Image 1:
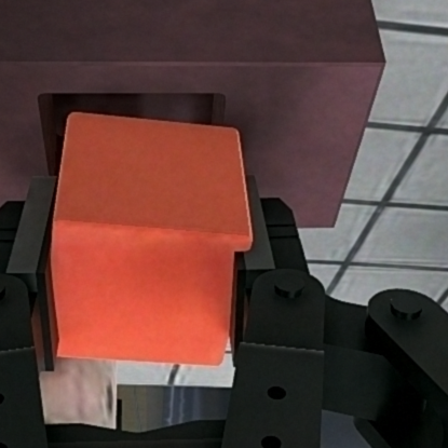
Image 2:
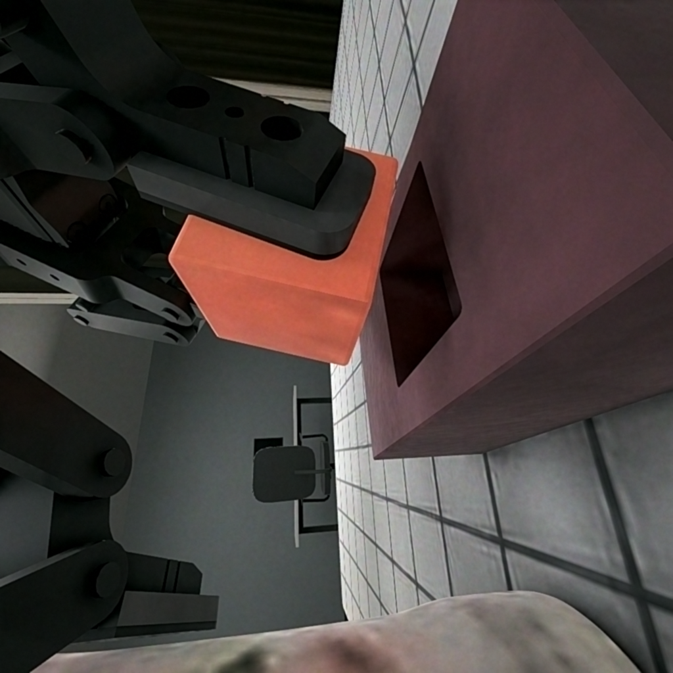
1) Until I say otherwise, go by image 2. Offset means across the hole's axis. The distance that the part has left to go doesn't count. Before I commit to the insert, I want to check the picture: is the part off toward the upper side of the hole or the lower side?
It's off toward the upper side in the picture.
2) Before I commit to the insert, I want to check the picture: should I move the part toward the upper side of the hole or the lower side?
Move it toward the lower side in the picture.
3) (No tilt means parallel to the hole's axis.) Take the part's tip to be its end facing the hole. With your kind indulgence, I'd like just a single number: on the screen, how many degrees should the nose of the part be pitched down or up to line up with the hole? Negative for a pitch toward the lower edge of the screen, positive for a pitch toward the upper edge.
+12°
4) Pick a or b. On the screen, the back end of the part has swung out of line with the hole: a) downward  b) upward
b
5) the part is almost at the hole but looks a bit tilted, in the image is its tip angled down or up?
its tip is angled down.
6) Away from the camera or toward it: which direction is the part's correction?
Away from the camera.
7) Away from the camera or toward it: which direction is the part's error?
Toward the camera.
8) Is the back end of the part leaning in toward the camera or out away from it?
away
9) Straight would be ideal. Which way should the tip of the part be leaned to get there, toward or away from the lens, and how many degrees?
Away from the lens, 10°
